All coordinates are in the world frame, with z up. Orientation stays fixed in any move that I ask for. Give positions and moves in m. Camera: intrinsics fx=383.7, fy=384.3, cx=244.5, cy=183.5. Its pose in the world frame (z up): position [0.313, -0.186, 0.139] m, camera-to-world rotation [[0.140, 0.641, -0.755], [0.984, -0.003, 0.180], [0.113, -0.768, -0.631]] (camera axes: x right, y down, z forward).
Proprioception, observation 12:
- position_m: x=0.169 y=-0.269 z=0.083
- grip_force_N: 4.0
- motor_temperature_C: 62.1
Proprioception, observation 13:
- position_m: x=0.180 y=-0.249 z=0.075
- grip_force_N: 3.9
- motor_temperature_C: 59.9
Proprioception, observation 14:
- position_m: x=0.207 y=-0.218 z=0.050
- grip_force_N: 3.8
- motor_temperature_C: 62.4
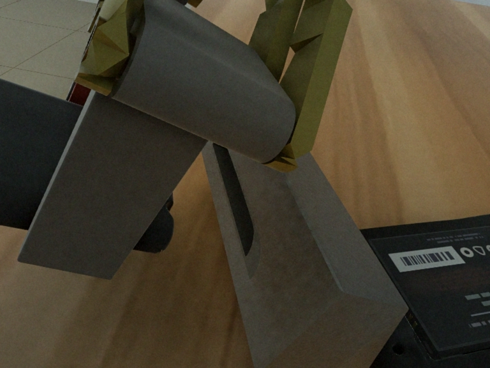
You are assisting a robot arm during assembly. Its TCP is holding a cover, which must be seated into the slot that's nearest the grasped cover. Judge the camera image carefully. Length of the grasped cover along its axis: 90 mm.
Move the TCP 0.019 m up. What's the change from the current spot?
x=0.000 y=0.000 z=0.019
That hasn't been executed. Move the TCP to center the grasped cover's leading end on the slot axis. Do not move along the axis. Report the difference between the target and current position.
x=-0.001 y=0.003 z=0.007
